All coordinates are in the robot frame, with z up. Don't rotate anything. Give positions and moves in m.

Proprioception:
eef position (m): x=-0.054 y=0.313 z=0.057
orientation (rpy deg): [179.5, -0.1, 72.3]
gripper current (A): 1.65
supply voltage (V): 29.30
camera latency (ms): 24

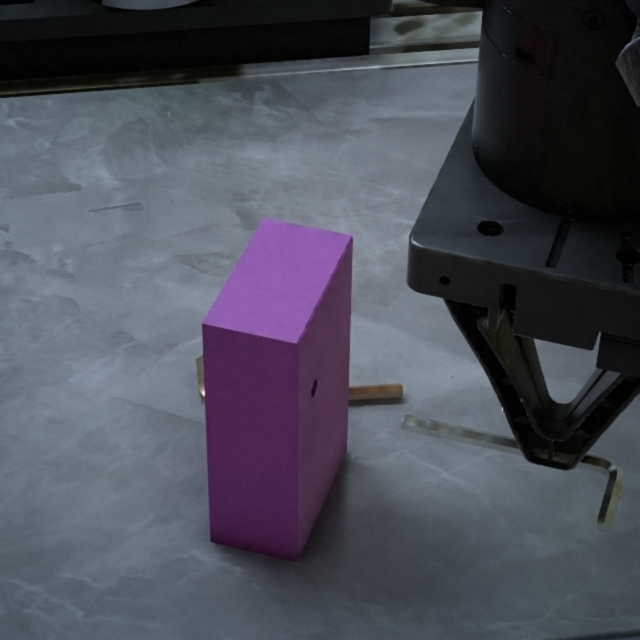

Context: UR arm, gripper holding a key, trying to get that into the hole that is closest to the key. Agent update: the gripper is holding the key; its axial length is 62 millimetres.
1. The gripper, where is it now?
x=-0.054 y=0.313 z=0.057
